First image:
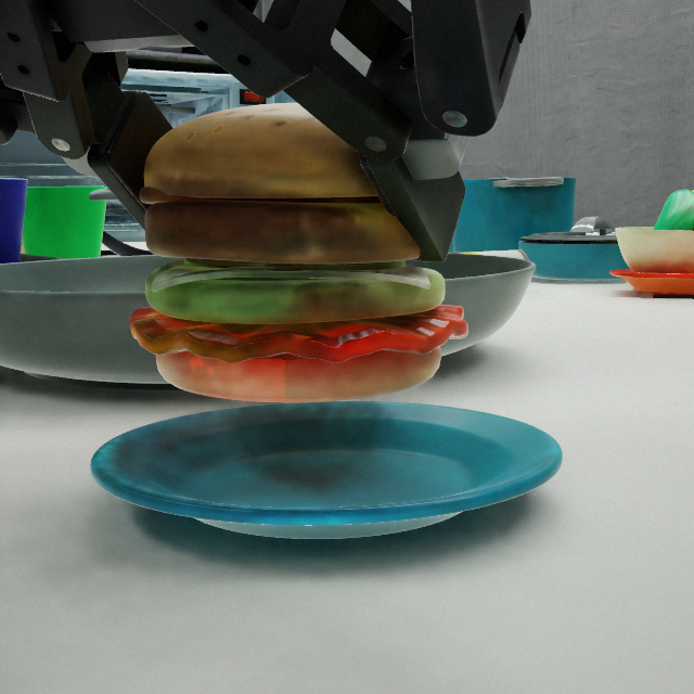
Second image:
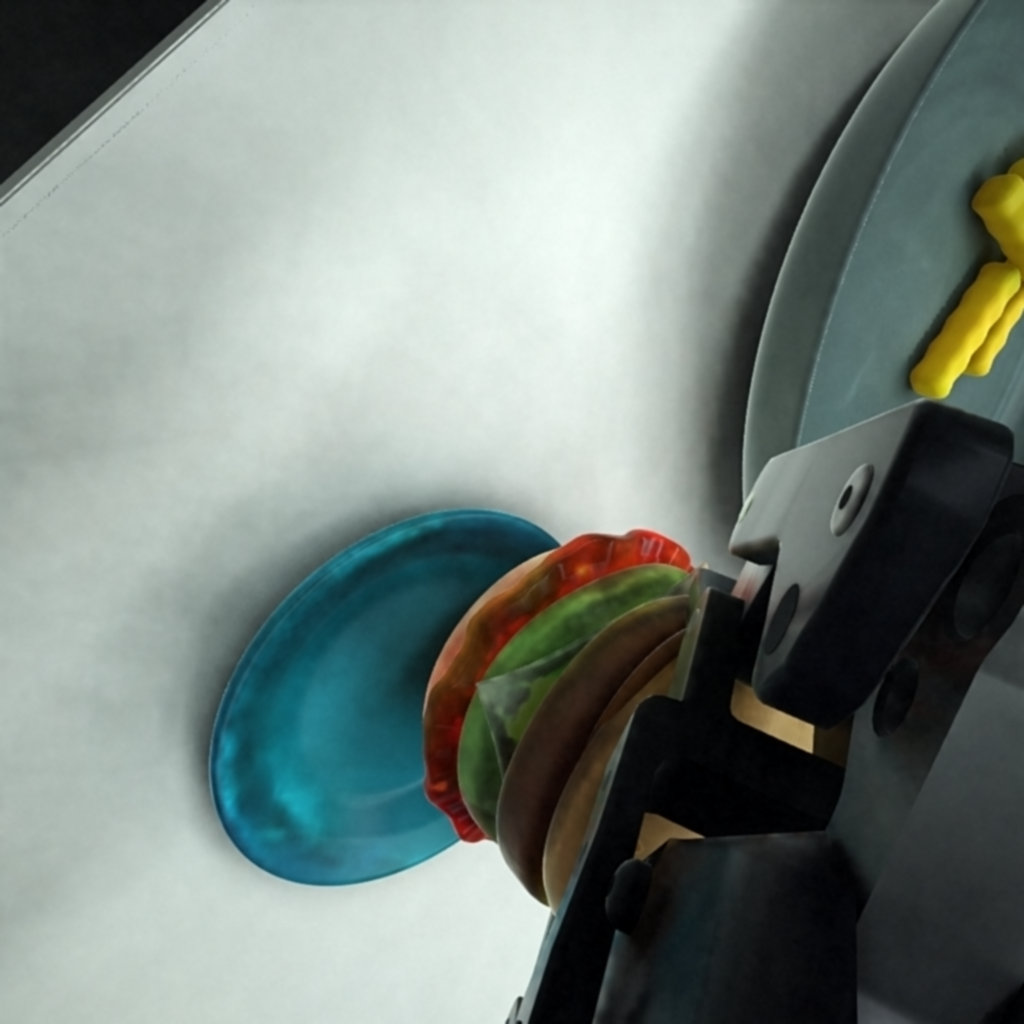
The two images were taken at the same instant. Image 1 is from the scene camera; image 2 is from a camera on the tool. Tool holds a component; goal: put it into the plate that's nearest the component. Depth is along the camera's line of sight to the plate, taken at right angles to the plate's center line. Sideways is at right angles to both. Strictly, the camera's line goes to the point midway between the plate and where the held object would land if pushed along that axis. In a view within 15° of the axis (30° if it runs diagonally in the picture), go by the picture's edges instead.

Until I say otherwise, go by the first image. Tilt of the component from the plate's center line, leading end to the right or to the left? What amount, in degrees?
1° left
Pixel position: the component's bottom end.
[296, 379]
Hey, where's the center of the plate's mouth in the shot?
[327, 443]
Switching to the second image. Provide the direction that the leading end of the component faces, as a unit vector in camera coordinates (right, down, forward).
[-0.58, -0.38, 0.72]
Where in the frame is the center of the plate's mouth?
[432, 708]
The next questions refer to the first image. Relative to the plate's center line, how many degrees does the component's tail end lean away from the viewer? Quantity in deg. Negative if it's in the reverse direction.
0
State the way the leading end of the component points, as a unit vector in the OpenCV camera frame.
[-0.01, 0.99, 0.15]
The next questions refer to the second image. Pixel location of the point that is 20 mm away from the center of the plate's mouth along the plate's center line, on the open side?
[478, 759]
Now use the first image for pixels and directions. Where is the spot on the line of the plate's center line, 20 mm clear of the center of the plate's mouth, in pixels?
[325, 352]
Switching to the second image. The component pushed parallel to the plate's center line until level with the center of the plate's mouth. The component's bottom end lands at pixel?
[512, 643]
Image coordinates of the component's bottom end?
[537, 664]
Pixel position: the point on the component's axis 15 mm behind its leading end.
[577, 699]
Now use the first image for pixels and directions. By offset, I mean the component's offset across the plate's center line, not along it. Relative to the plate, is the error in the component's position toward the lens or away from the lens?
Away from the lens
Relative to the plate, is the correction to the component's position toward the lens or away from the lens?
Toward the lens
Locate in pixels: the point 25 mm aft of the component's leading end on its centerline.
[296, 274]
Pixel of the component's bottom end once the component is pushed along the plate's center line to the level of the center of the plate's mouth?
[297, 421]
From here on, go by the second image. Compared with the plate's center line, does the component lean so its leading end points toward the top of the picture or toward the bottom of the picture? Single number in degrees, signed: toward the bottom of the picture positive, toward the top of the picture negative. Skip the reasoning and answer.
-1
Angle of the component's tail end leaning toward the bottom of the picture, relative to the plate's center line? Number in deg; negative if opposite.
1
